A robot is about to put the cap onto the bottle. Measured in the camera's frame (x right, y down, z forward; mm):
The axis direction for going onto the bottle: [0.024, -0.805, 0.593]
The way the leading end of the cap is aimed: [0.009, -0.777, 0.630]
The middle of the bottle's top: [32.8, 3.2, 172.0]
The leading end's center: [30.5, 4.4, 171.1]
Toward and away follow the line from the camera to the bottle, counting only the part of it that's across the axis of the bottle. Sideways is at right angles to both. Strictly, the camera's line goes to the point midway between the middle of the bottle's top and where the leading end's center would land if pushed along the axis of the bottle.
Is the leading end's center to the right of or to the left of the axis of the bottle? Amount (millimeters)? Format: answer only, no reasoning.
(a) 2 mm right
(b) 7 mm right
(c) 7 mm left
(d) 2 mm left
d
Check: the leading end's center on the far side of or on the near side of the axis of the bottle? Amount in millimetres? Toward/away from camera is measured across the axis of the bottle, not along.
0 mm
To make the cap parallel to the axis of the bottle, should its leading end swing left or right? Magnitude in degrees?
1° right
